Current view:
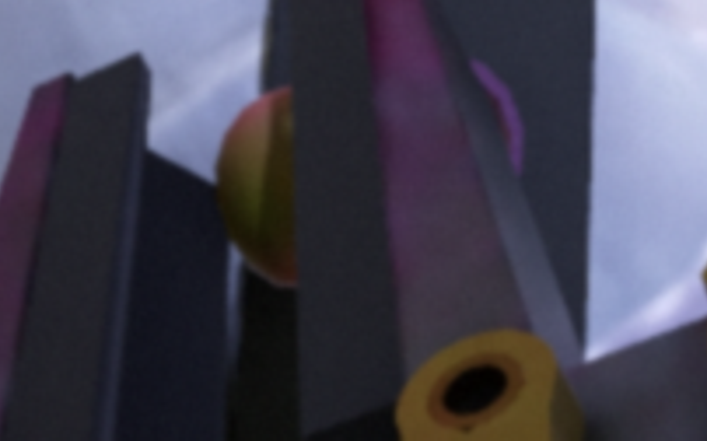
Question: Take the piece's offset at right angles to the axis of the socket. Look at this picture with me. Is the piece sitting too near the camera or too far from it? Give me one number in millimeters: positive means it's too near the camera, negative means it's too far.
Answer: +8 mm
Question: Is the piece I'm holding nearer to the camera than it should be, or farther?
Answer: It's nearer than it should be.
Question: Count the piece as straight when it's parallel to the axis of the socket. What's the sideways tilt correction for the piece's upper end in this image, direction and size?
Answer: Right, 5°
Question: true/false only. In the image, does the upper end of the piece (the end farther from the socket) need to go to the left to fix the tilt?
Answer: false
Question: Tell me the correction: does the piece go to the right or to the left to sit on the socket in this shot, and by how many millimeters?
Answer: To the right, 13 millimeters
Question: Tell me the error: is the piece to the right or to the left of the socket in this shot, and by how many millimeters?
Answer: To the left, 13 millimeters
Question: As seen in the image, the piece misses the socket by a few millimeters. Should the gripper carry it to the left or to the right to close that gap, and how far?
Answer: To the right, 13 mm
